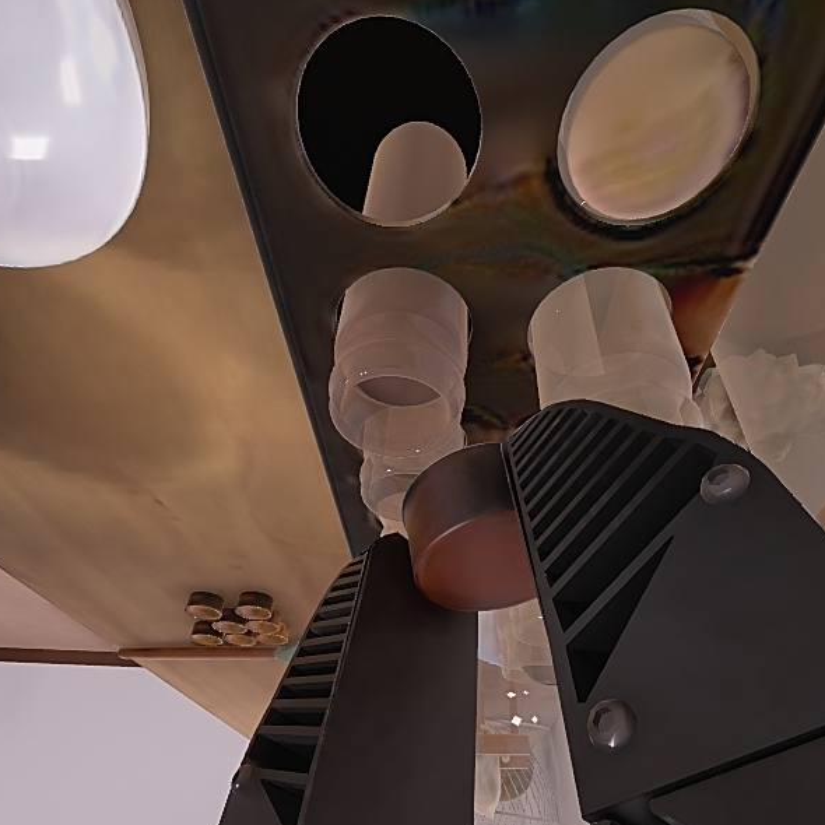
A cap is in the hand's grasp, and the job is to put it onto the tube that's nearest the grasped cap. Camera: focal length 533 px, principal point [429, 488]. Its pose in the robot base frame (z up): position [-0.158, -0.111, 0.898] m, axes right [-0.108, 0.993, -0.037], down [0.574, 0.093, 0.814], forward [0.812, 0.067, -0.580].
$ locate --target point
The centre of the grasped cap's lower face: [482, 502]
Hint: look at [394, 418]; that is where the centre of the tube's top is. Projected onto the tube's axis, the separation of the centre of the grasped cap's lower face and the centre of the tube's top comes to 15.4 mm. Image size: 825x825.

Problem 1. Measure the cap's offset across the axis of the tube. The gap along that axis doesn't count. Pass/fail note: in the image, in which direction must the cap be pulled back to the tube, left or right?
Left
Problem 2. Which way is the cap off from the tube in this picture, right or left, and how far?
Right, 17.5 mm
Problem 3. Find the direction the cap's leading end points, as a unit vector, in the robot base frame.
[0.15, -0.17, -0.97]
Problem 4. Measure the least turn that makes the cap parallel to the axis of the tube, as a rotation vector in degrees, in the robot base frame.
[10, 9, 0]
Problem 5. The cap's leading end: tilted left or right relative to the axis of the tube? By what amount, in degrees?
10° left
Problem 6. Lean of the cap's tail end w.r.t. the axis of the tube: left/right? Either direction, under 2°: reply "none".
Right
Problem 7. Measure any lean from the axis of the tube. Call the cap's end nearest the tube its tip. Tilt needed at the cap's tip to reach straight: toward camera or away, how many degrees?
Toward, 8°
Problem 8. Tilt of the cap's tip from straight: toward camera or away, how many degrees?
Away, 8°
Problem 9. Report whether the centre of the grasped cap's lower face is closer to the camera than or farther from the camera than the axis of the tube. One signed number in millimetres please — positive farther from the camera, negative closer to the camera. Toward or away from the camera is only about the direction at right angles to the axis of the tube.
5.5
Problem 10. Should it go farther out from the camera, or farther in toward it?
Farther in toward the camera, 5.5 mm.
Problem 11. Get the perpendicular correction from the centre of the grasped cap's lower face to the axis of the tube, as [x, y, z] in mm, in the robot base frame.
[-3.7, -17.9, 0.0]
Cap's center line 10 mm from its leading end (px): [494, 544]
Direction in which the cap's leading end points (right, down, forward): [-0.15, -0.72, 0.68]
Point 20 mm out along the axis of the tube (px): [386, 503]
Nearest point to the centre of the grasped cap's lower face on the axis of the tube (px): [388, 481]
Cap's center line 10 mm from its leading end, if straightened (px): [483, 549]
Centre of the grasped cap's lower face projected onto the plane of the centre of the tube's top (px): [481, 440]
